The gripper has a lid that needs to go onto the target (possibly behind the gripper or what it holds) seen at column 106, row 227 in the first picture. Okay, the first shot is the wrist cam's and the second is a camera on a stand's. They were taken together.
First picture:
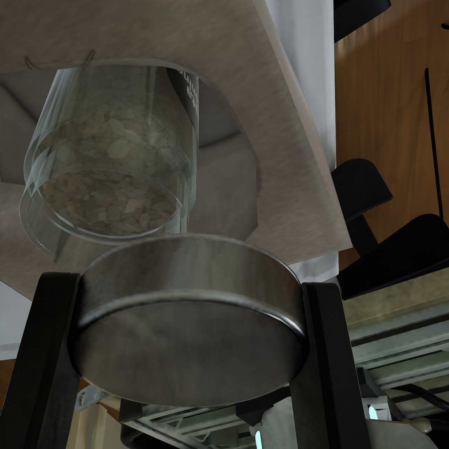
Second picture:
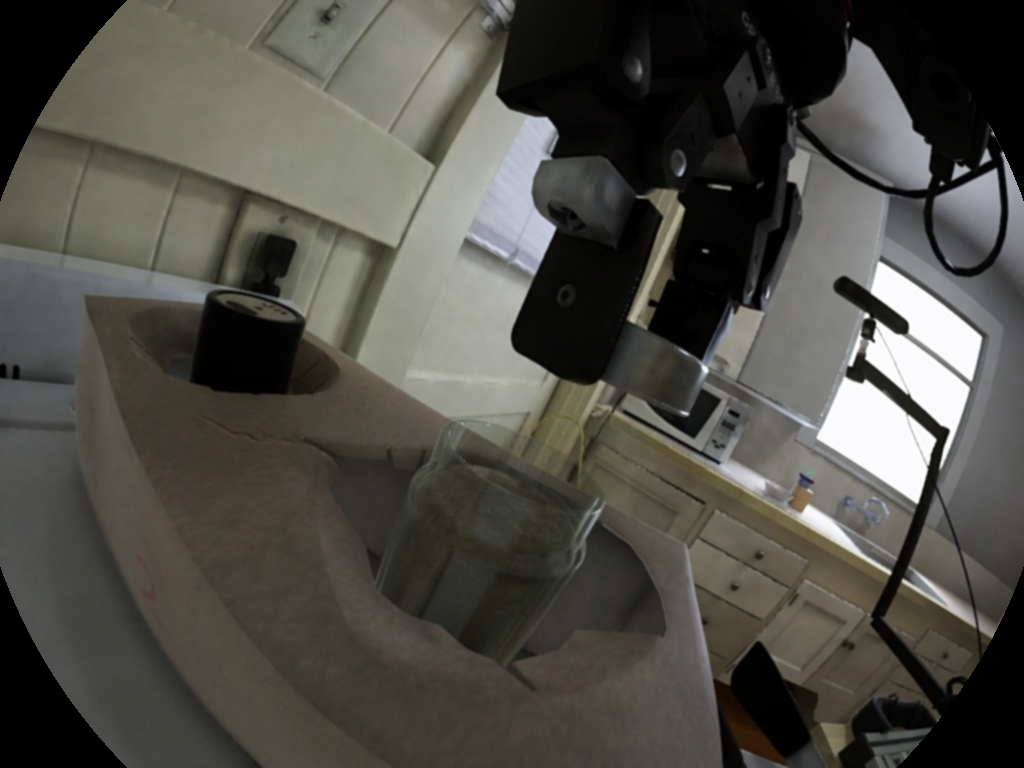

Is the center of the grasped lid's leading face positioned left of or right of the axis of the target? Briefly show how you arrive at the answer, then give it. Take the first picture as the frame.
Leading end at (191,303), target at (106,227)
Gap along the axis ≈ 23.0 mm
Pushed straight on, it lands at (192,219)
Its miss has a component of 84.9 px right
Scale that way ≈ 4.33 px/mm
Offset = 84.9 / 4.33 = 19.6 mm
So: Right
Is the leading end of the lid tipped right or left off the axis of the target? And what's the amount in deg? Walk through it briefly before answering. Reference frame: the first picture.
Leading end at (191,303)
10 mm back along its center line: (189,349)
If it were straight, that would be at (190,348)
The difference has a component of 0.6 px left
At about 5.31 px/mm, that's 0.6 / 5.31 = 0.1 mm
Its back end leans asin(0.1 / 10) = 1° that way, so its leading end points right
So: Right, 1°
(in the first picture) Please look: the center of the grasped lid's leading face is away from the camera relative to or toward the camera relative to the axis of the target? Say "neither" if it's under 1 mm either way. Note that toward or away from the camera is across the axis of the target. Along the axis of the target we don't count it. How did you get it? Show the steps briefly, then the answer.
The first picture: leading end at (191,303), target at (106,227)
The second picture: leading end at (608,376), target at (526,461)
Let g be the gap along the axis, d the offset away from the first picture's camera, and s the offset to the right in the first picture
s ≈ 19.6 mm
In the first picture it looks 12.4 mm out along the axis: 0.75 g + 0.65 d - 0.07 s = 12.4
In the second picture it looks 27.6 mm out along the axis: 0.94 g - 0.23 d + 0.24 s = 27.6
Solving: g = 23.0 mm, d = -5.4 mm
So: Toward
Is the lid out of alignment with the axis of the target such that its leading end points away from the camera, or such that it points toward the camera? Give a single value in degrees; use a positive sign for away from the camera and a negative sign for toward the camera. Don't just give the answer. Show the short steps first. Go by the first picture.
Leading end at (191,303)
10 mm back along its center line: (189,349)
If it were straight, that would be at (190,348)
The difference has a component of 0.4 px away from the camera
At about 2.65 px/mm, that's 0.4 / 2.65 = 0.2 mm
Its back end leans asin(0.2 / 10) = 1° that way, so its leading end points toward the camera
So: -1
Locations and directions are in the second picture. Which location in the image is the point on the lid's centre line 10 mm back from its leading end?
(625,340)
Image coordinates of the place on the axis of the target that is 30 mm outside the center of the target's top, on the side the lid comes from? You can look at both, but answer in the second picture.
(586,333)
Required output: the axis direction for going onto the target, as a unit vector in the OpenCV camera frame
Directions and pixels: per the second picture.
[-0.40, 0.90, 0.17]
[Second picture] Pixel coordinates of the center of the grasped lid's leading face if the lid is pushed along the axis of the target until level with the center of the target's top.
(569,456)
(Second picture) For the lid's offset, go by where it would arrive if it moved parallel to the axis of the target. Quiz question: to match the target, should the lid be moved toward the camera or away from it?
Toward it
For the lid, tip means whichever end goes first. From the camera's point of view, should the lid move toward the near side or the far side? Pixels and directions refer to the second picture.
Toward the near side.
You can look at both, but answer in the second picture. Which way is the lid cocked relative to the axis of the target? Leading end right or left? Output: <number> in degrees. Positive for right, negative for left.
0
